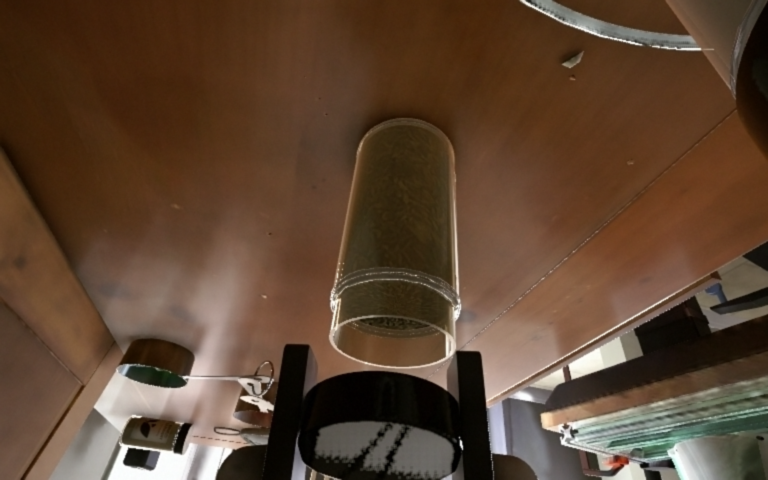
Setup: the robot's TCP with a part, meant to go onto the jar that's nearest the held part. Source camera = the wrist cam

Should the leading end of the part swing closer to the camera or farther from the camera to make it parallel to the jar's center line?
closer
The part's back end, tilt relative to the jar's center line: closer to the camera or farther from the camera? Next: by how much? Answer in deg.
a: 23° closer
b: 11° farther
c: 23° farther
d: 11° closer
d
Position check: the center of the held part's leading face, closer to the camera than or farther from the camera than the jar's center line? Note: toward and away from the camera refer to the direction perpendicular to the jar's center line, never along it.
farther
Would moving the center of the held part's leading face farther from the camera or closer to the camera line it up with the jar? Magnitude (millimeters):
closer, 2 mm
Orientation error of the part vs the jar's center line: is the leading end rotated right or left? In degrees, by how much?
left, 1°
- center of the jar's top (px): [391, 344]
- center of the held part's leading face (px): [381, 412]
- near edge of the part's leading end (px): [383, 370]
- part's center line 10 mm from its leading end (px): [379, 448]
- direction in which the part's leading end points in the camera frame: [0.05, -0.66, 0.75]
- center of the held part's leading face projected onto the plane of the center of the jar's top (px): [386, 346]
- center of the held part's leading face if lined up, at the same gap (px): [387, 410]
